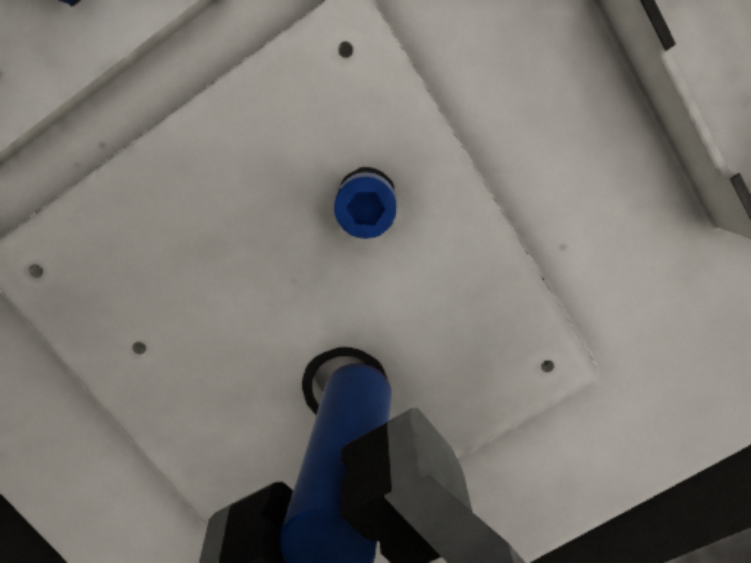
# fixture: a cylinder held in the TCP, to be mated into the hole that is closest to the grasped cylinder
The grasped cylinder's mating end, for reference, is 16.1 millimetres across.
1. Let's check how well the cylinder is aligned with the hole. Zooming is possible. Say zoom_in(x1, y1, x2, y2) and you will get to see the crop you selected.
zoom_in(170, 230, 490, 550)
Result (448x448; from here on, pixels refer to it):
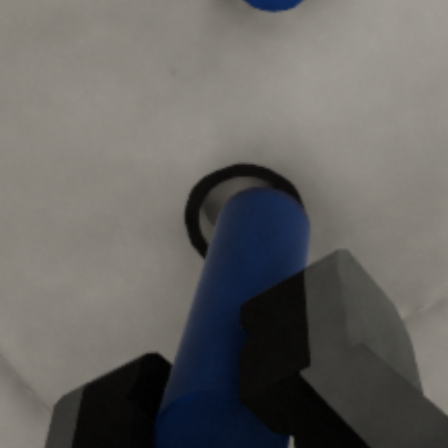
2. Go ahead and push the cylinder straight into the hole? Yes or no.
No. Swing the cylinder's tail end 5° right and 4° toward the camera, pivoting on its leading end. Move the cylinder 3.2 mm left and 3.4 mm away from the camera. Then push it straight in.
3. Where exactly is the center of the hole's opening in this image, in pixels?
(246, 220)
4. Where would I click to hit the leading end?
(263, 227)
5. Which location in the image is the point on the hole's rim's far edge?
(242, 262)
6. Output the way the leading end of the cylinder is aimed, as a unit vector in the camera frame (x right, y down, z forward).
[0.08, -0.34, 0.94]
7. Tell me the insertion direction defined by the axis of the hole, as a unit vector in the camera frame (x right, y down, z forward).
[0.00, -0.28, 0.96]
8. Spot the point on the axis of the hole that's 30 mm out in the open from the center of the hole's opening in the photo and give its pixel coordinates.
(237, 310)
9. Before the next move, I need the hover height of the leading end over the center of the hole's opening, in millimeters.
9.1 mm
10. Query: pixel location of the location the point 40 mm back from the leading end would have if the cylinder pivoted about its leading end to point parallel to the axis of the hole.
(256, 370)
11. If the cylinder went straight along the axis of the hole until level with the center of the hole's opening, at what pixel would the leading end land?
(265, 204)
